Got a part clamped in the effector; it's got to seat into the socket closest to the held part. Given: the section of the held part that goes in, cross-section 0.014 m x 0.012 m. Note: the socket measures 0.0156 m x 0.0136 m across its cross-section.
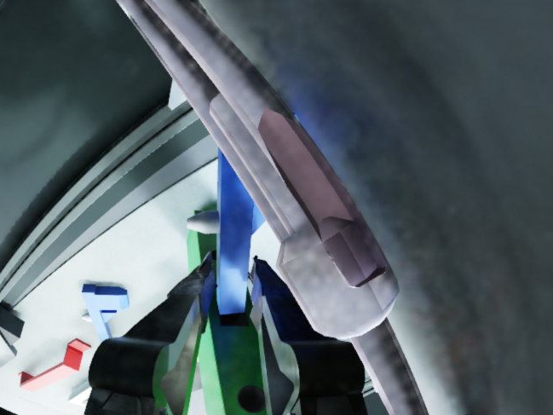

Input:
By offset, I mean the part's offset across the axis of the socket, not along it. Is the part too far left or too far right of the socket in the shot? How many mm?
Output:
Left, 3.5 mm

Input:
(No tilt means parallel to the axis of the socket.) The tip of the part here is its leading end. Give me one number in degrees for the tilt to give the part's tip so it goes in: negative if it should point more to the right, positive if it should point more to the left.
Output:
+15°

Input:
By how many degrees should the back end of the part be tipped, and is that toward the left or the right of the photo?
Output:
15°, toward the right.

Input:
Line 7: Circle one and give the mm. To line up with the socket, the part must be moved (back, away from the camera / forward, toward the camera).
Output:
Forward, toward the camera, 1.5 mm

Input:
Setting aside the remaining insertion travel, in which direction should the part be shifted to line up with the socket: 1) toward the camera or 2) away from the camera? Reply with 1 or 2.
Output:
1
